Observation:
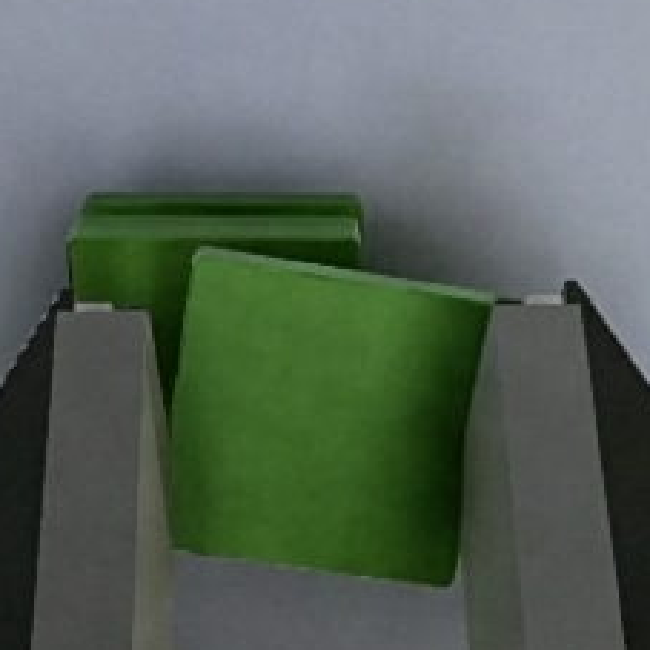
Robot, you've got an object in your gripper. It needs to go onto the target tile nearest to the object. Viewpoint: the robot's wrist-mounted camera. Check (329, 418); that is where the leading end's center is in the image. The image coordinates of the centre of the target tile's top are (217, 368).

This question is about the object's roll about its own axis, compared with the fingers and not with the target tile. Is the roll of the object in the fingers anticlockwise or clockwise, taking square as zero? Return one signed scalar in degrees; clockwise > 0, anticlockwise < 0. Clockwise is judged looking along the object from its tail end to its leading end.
+10.2

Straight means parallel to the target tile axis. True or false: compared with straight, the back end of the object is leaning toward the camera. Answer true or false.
true

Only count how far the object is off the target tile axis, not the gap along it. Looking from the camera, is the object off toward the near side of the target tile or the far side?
Near side

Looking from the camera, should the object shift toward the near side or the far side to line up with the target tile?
Far side

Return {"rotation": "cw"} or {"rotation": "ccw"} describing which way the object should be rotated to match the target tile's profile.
{"rotation": "ccw"}

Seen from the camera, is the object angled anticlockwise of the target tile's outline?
No

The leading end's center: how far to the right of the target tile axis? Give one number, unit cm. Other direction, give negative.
+0.97

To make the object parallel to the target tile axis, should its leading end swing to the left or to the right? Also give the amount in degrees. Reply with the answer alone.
left, 0.6 degrees
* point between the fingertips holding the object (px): (318, 415)
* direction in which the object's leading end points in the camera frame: [-0.04, -0.43, 0.90]
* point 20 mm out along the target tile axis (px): (210, 486)
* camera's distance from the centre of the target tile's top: 13.3 cm
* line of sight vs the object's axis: 23.6 degrees
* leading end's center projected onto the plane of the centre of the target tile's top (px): (322, 337)
